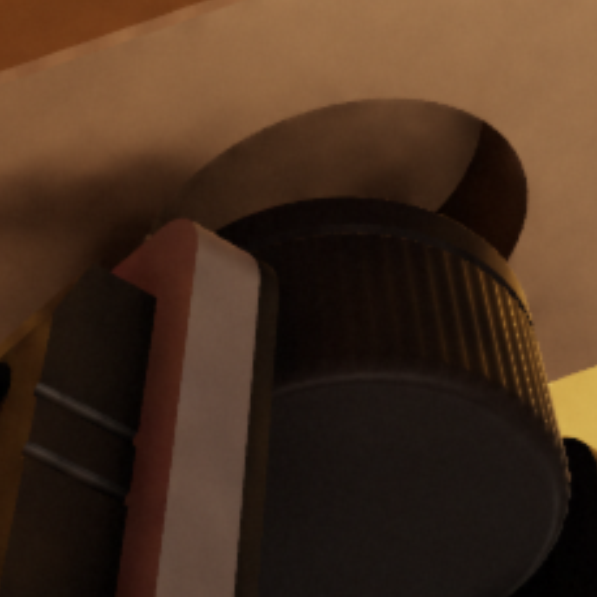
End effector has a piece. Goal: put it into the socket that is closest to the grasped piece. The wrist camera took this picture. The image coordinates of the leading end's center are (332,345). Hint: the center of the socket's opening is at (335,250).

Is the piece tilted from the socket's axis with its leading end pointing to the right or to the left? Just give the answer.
Right

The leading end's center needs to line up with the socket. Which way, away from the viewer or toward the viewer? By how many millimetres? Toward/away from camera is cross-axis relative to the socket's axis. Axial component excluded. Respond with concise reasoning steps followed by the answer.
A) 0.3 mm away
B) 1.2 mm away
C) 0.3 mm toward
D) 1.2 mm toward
Leading end at (332,345), socket at (335,250)
Gap along the axis ≈ 7.5 mm
Pushed straight in, it lands at (305,272)
Its miss has a component of 9.4 px away from the viewer
Scale that way ≈ 7.91 px/mm
Offset = 9.4 / 7.91 = 1.2 mm
Answer: D

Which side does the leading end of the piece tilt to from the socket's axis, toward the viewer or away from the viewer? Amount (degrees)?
10° away

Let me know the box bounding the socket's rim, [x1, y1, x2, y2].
[134, 99, 527, 382]

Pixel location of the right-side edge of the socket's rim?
(525,176)

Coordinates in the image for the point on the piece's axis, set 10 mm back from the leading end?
(344,445)

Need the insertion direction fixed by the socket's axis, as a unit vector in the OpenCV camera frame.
[-0.26, -0.65, 0.71]

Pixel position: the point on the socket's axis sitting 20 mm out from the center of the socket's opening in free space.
(418,458)

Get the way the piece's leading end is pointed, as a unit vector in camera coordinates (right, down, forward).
[-0.05, -0.57, 0.82]

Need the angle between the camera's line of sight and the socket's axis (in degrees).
51

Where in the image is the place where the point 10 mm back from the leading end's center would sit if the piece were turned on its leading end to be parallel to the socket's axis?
(373,452)

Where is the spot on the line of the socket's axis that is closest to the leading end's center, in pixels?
(364,323)

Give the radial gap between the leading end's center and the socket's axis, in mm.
3.1
